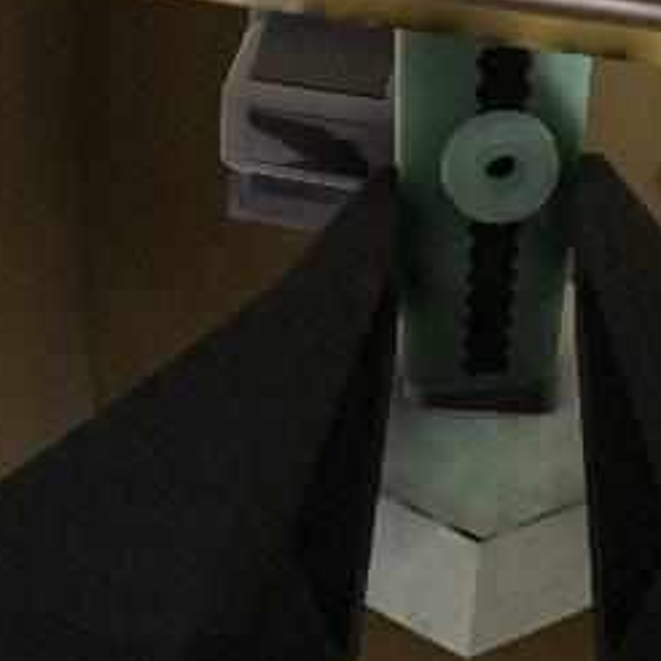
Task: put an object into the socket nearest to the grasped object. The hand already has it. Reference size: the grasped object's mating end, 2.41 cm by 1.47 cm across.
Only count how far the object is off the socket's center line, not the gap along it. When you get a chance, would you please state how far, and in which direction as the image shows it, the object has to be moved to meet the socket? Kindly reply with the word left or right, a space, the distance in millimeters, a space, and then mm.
right 1.7 mm
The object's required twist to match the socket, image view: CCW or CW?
CW
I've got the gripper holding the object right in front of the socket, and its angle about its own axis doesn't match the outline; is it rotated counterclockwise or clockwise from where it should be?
It's rotated 12° counterclockwise from where it should be.
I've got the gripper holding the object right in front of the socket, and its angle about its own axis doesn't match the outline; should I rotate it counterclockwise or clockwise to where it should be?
Rotate it 12° clockwise.
